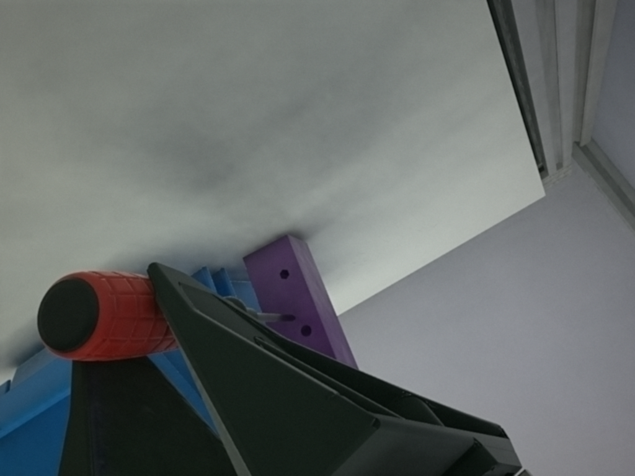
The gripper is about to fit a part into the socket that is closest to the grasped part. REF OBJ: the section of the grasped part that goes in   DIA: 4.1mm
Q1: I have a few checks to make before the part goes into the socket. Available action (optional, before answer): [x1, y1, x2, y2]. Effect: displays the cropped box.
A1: [250, 270, 350, 370]
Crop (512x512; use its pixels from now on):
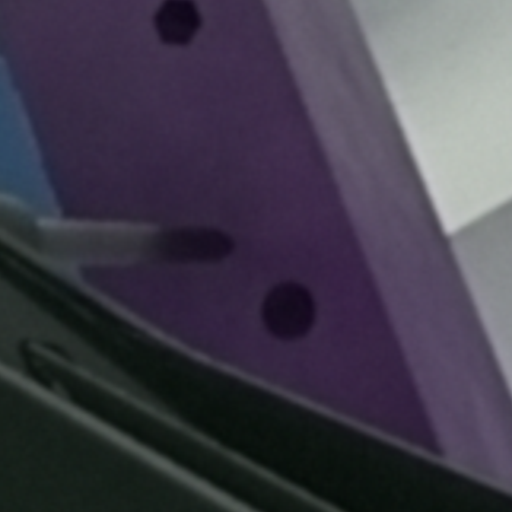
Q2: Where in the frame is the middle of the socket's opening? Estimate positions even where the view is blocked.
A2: (288, 311)
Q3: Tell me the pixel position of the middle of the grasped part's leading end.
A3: (228, 245)
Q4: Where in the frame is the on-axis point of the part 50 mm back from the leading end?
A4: (64, 243)
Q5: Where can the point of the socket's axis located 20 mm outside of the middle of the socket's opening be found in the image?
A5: (222, 319)
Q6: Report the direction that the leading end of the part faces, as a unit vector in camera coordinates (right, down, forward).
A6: [0.26, 0.19, 0.95]
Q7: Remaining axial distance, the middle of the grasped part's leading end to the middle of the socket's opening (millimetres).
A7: 2 mm
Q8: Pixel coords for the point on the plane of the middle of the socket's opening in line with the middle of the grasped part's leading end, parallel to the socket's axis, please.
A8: (236, 245)
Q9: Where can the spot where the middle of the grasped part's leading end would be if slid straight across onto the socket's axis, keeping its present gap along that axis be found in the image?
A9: (281, 312)
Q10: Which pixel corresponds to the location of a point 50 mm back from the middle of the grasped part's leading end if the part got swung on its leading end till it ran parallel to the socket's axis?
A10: (28, 252)
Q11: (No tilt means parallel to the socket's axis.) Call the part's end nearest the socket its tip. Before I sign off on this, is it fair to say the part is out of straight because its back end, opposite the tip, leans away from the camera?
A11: No
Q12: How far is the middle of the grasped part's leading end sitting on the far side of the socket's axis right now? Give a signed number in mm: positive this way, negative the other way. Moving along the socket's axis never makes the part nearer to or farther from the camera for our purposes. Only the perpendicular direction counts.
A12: 6
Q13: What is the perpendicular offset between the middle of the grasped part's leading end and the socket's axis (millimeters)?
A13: 10 mm
